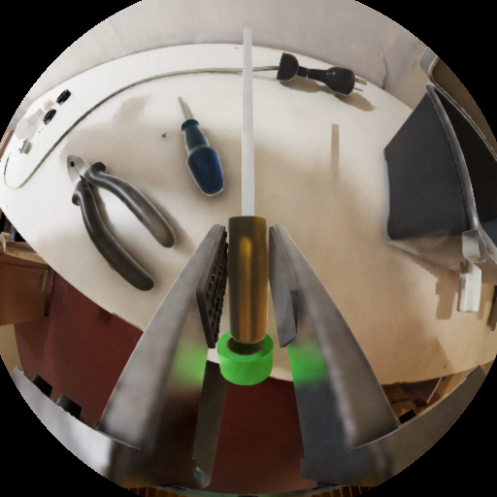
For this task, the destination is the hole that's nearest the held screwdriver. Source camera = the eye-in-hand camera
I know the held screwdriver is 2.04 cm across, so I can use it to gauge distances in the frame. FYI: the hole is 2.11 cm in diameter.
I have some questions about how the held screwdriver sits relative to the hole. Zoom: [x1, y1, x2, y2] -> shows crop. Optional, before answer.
[150, 190, 360, 400]
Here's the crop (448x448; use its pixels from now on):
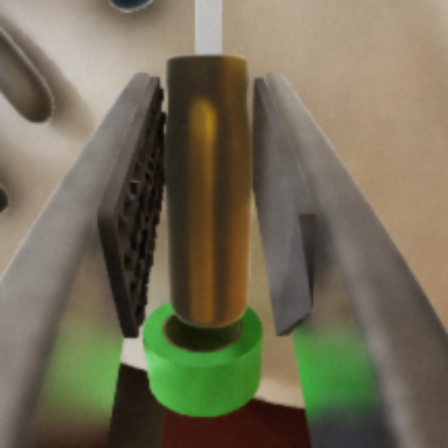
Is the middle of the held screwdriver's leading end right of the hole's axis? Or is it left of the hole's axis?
Right
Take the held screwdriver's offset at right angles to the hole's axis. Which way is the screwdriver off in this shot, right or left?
It's off to the right.
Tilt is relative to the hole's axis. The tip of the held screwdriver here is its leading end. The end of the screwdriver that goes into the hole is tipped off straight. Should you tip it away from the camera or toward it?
away
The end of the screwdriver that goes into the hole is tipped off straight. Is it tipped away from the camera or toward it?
toward
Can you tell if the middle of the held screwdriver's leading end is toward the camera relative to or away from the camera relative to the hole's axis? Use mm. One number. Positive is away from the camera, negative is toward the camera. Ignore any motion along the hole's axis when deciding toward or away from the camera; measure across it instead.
-4
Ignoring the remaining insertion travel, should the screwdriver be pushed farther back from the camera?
Yes.
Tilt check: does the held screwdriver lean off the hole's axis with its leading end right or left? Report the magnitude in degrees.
Left, 1 deg
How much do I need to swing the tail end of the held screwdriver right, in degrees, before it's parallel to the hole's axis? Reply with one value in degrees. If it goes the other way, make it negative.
-1
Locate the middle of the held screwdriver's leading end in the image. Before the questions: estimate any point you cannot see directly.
[209, 313]
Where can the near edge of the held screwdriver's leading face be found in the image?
[210, 333]
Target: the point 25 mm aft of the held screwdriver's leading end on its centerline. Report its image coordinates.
[208, 227]
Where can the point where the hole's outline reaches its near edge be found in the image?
[203, 351]
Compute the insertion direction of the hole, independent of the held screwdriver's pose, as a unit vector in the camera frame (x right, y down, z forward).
[0.03, 0.99, 0.16]
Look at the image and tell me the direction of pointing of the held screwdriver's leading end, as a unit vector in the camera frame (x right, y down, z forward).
[0.01, 0.99, 0.13]
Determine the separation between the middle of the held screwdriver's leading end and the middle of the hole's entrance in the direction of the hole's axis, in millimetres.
8 mm
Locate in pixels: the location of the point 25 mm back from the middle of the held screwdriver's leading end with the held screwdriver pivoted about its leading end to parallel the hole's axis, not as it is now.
[205, 228]
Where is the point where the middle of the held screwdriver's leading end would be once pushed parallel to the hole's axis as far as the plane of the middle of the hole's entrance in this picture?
[210, 336]
